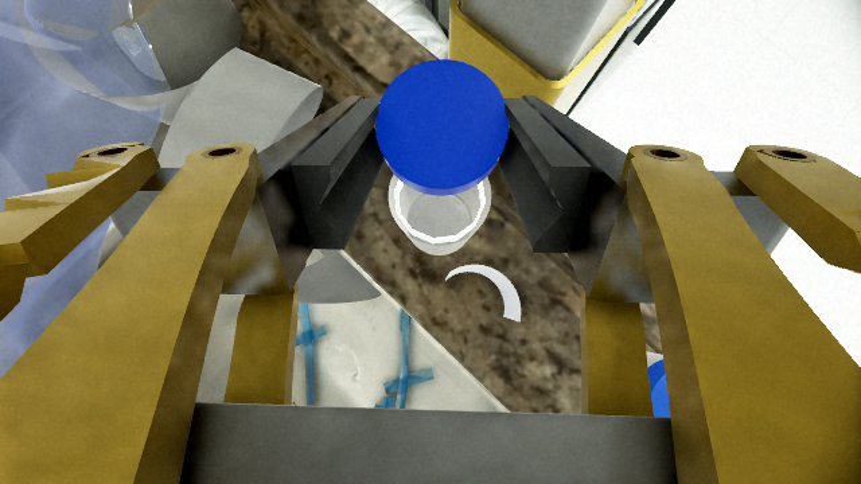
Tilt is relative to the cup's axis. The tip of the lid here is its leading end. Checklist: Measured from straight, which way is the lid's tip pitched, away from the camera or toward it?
The tip is pitched 5° away from the camera.
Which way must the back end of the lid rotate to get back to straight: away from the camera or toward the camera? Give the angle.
Away from the camera, 5°
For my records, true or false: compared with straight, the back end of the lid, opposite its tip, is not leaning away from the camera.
True
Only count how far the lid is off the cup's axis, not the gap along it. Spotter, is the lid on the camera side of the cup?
No
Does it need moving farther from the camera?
No.
